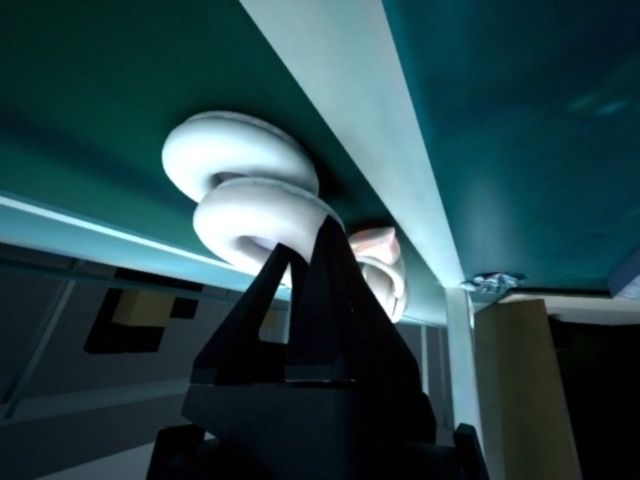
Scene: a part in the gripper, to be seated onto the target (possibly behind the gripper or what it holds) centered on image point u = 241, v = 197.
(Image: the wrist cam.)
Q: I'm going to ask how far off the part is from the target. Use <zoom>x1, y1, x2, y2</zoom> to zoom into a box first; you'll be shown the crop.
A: <zoom>130, 0, 480, 350</zoom>
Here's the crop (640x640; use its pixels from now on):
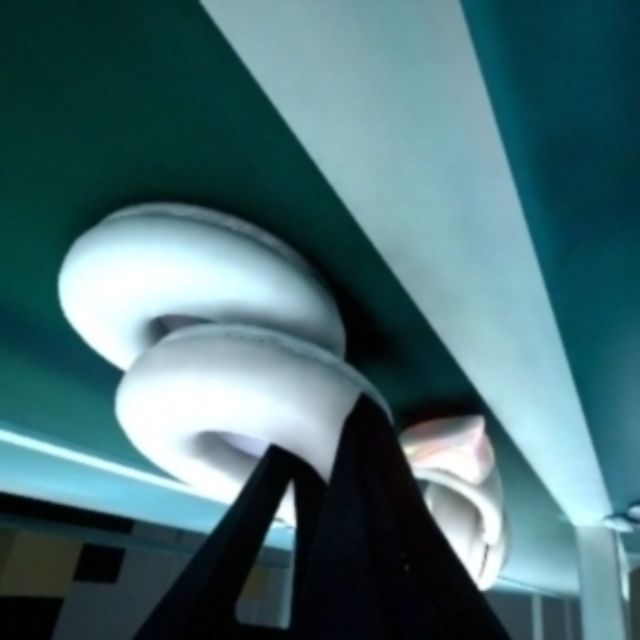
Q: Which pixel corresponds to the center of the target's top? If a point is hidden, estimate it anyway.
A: [203, 361]
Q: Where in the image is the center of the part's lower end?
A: [274, 409]
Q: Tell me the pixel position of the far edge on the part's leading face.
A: [254, 453]
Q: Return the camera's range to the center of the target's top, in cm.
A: 15.8 cm
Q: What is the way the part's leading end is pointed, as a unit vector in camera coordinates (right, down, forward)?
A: [0.20, -0.86, 0.47]
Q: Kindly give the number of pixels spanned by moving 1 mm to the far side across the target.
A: 1.3
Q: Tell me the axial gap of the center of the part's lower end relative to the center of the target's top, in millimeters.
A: 11
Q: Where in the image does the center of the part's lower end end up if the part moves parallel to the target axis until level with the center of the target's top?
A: [279, 383]
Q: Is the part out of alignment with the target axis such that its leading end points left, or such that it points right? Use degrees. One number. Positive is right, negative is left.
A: 7
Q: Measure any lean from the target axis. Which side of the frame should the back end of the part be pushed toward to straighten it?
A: Right
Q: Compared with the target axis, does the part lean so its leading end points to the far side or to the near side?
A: far side
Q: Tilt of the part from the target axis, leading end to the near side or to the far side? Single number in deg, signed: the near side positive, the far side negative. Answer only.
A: -7
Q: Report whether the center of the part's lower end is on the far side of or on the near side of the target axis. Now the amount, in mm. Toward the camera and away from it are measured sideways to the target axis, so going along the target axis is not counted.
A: 2 mm to the far side
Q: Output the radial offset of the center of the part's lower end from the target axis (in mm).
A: 28
